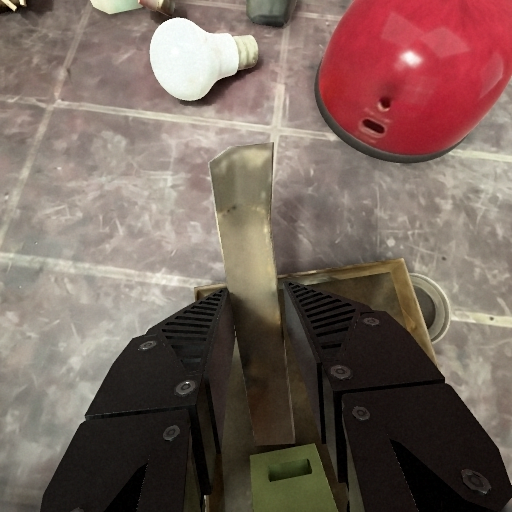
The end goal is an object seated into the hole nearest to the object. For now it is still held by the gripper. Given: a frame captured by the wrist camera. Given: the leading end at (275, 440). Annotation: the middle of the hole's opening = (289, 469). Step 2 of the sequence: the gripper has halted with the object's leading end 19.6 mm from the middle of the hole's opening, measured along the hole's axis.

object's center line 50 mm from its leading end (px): (264, 358)
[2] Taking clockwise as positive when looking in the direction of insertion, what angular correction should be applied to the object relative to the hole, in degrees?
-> -11°
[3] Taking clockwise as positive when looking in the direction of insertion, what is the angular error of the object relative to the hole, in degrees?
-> 11°
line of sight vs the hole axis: 40°
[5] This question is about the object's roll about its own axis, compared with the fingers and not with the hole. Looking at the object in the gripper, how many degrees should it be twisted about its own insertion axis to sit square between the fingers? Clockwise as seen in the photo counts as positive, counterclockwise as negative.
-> -7°
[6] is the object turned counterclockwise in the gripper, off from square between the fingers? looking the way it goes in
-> no
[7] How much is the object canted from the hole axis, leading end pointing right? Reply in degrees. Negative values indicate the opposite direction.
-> 0
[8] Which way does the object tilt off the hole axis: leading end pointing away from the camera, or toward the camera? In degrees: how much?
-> 0°
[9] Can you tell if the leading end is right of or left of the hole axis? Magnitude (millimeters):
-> left, 5.5 mm
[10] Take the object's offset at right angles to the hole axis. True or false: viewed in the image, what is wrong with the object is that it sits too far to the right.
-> False
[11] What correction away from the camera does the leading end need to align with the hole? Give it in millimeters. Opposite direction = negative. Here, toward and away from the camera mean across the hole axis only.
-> -0.5
